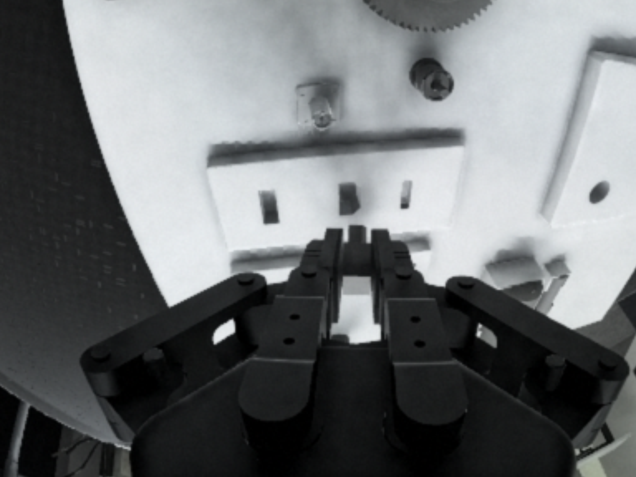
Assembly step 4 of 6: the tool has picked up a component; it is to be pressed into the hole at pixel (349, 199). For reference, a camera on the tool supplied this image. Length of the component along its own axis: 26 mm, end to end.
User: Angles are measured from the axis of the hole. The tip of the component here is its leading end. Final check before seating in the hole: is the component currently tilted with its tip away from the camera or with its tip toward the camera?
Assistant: It is tilted with its tip 15° toward the camera.

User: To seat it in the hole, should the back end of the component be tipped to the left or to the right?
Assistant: right

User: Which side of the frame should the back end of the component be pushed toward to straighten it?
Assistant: Right

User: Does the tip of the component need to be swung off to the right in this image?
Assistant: No.

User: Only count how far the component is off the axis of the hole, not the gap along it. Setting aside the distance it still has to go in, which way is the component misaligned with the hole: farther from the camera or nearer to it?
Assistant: Farther

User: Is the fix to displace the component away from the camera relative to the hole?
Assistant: No

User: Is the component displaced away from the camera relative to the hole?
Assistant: Yes
